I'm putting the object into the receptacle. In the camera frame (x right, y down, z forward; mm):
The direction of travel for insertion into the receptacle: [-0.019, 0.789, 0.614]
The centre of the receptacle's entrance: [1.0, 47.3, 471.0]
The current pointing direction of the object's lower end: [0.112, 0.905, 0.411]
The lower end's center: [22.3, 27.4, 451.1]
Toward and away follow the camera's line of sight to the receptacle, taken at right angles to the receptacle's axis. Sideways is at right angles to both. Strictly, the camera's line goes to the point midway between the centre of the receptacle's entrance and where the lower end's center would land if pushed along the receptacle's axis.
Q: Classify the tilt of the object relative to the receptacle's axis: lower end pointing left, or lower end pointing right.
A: right
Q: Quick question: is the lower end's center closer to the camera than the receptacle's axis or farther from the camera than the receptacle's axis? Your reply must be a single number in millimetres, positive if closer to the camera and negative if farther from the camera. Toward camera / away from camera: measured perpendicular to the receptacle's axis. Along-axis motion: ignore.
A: 2.4
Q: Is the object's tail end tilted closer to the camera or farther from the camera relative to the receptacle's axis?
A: farther
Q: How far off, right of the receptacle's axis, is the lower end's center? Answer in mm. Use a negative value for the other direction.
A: 20.9
